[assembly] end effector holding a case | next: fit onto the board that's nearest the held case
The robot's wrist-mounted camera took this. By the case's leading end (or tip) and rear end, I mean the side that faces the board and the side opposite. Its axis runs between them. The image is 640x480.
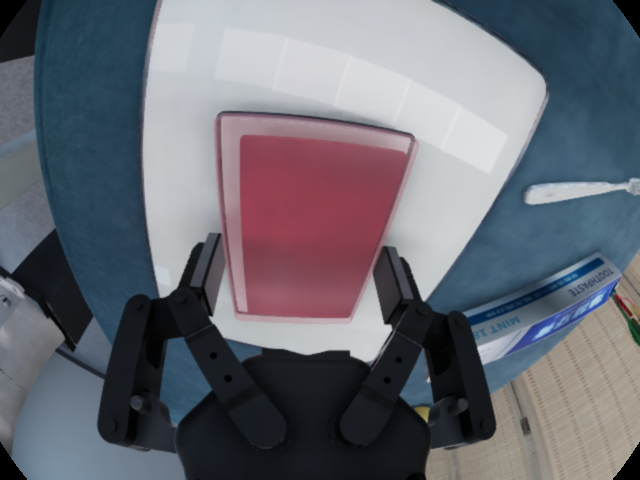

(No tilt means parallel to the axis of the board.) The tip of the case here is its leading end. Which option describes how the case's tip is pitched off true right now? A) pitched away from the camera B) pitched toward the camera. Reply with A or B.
B
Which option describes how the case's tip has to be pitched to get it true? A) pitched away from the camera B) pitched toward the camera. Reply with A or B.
A
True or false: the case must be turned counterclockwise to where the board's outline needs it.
False
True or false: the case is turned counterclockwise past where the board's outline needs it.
True
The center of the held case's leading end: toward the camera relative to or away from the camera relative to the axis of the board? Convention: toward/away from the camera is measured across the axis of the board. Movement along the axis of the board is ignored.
toward
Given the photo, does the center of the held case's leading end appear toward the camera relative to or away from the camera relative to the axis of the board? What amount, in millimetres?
toward, 1.2 mm
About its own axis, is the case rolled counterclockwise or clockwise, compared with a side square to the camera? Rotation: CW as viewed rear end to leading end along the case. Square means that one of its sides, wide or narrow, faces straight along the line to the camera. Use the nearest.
clockwise
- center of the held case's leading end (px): [302, 245]
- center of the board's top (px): [305, 230]
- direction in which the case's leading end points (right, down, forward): [-0.06, -0.64, 0.77]
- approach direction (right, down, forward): [0.01, -0.59, 0.81]
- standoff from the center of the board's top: 17.1 mm
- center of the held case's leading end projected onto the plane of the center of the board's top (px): [304, 228]
